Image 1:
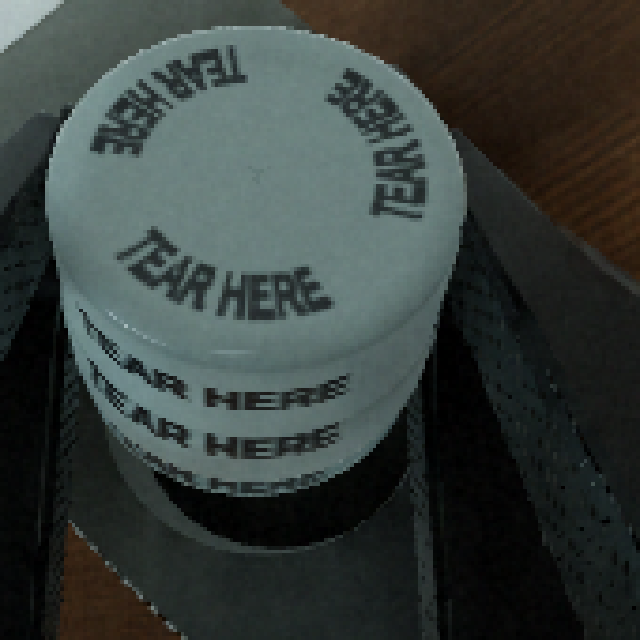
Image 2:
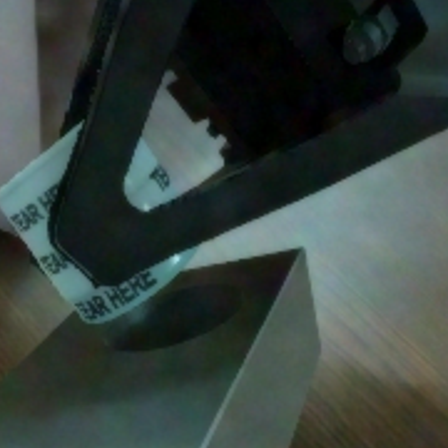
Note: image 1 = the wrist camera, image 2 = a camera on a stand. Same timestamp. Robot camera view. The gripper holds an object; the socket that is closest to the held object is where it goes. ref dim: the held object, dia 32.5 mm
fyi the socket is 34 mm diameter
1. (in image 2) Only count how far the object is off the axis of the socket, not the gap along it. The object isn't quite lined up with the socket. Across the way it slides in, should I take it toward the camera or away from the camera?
away

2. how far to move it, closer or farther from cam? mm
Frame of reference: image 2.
farther, 1.7 mm

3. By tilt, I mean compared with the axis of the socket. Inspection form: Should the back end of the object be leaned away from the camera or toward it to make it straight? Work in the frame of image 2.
The back end should be leaned 2° toward the camera.

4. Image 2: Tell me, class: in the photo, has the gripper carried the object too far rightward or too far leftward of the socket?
It has carried it too far leftward.

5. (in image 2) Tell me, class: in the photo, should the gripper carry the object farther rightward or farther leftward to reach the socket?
It should carry it farther rightward.

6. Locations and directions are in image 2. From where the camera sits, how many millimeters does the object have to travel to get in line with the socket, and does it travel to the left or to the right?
4.1 mm, to the right

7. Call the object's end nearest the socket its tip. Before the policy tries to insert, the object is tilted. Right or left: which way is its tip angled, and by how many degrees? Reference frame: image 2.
Right, 16 degrees

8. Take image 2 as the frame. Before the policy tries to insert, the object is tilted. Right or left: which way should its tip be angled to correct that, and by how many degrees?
Left, 16 degrees
